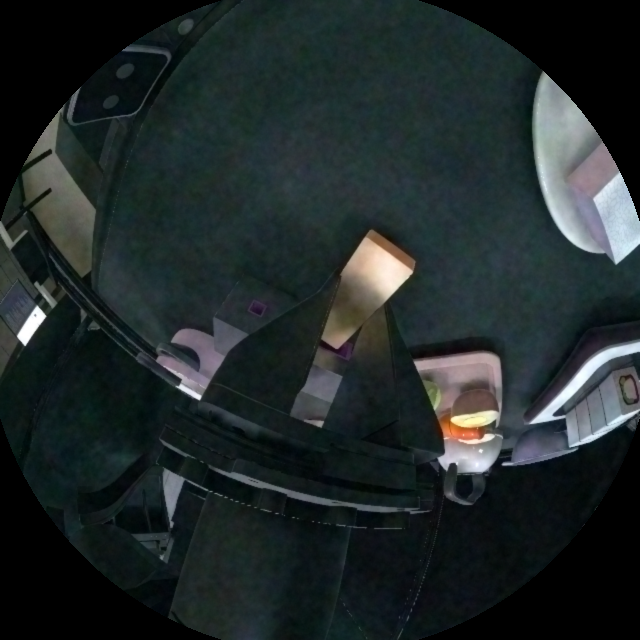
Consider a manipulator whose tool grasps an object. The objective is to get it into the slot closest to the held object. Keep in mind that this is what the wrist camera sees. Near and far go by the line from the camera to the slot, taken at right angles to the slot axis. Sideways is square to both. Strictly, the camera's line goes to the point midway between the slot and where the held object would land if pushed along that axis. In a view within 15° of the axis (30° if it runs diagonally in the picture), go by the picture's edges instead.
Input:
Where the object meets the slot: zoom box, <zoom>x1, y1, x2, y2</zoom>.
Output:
<zoom>250, 240, 400, 390</zoom>
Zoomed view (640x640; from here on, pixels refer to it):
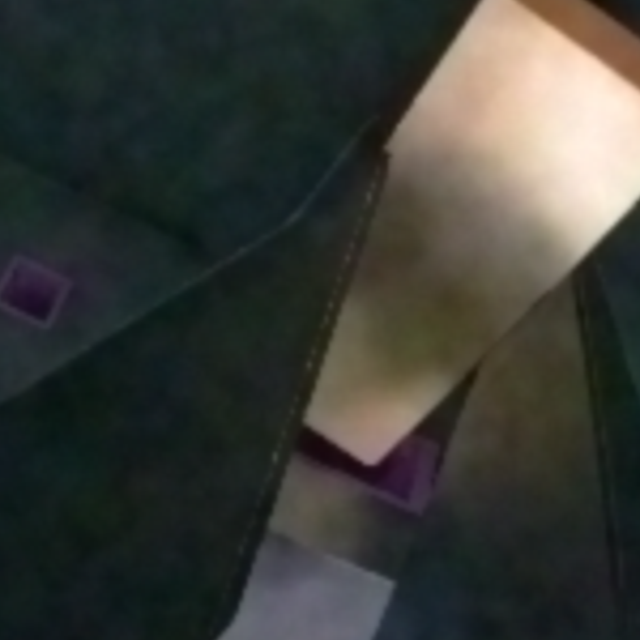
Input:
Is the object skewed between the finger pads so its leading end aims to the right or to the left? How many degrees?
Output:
right, 0.3°
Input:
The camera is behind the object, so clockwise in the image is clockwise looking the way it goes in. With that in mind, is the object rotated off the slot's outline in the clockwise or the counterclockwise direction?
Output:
It's rotated off in the clockwise direction.
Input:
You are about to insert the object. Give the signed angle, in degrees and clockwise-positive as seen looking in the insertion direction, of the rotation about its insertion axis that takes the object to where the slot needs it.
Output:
-11.4°
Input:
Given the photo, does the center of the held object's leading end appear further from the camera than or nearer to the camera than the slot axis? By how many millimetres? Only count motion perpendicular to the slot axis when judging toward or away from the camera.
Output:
further, 1 mm
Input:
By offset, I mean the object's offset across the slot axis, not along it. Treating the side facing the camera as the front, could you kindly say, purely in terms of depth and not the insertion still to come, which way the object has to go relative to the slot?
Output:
Toward the front
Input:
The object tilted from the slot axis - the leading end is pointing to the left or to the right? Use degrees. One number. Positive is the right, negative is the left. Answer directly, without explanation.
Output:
+1.1
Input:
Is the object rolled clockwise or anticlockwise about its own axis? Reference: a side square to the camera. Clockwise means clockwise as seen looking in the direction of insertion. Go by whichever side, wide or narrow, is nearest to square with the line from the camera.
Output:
anticlockwise
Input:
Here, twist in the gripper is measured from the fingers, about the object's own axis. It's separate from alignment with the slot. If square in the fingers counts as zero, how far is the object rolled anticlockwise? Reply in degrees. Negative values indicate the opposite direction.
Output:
-11.0
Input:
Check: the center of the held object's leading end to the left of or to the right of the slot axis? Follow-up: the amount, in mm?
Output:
left, 7 mm
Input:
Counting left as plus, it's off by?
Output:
7 mm
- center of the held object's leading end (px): (316, 400)
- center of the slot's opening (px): (342, 438)
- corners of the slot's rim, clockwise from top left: (275, 373), (422, 443), (409, 502), (254, 432)
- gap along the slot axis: 1 mm
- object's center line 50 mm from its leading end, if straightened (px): (490, 199)
